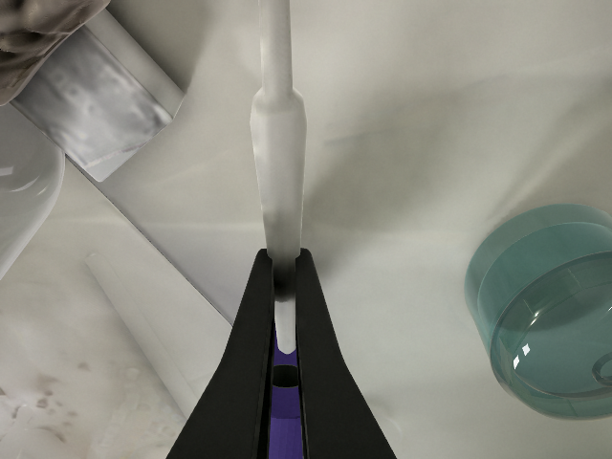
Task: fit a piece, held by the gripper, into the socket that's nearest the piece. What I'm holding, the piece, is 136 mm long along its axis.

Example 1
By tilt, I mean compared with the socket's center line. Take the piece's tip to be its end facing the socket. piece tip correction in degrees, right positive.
-3
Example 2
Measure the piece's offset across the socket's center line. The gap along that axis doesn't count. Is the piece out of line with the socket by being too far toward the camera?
Yes
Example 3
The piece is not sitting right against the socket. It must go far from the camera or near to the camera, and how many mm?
Far from the camera, by 2 mm.
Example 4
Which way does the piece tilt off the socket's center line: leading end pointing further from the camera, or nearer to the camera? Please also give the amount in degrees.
further, 21°
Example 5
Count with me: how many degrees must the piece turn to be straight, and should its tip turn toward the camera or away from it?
21 degrees, toward the camera.
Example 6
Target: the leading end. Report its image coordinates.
[287, 350]
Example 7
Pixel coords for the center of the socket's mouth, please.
[285, 375]
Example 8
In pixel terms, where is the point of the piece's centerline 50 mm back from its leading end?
[284, 254]
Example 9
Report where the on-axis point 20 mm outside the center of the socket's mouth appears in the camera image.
[289, 328]
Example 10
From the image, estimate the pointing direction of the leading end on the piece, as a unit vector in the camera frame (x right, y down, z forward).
[-0.01, 0.62, 0.79]
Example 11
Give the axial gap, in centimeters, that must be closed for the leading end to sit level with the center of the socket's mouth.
1.3 cm
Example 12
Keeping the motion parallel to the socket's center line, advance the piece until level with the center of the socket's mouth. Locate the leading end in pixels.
[285, 380]
